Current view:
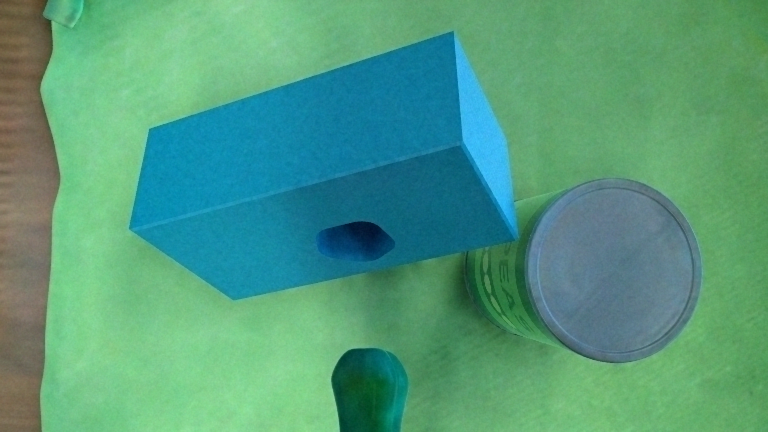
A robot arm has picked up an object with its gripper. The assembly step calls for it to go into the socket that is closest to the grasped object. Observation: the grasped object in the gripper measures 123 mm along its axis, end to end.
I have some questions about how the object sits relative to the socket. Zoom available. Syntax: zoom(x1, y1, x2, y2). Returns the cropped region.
zoom(260, 142, 550, 432)
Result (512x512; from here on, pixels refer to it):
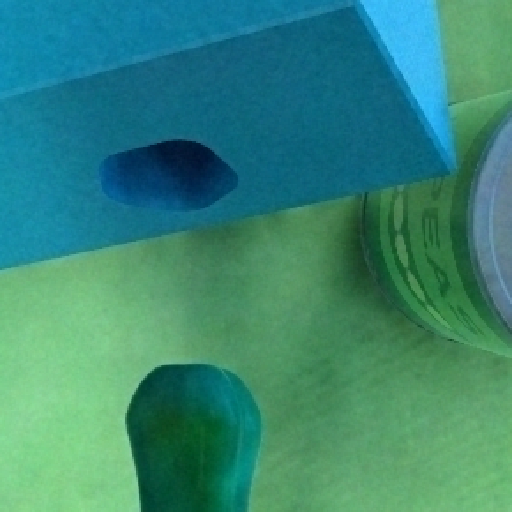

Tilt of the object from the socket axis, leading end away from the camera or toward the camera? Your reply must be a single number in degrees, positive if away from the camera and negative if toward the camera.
-12

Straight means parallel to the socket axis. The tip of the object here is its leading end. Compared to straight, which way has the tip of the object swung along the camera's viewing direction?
Toward the camera

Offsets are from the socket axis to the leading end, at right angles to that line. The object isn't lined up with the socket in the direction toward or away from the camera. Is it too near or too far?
Too far

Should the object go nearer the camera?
Yes

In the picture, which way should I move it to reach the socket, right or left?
left

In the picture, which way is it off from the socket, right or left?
right

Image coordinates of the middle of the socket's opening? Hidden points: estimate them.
(168, 177)

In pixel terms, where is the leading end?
(193, 366)

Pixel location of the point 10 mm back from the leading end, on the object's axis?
(192, 446)

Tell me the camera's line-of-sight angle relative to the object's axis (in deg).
81

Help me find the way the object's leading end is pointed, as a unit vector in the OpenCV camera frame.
[0.00, -0.94, 0.34]

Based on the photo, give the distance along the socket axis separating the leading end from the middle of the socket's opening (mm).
24.0

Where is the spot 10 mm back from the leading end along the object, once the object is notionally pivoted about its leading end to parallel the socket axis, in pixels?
(193, 443)

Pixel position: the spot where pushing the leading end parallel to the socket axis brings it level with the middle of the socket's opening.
(193, 201)
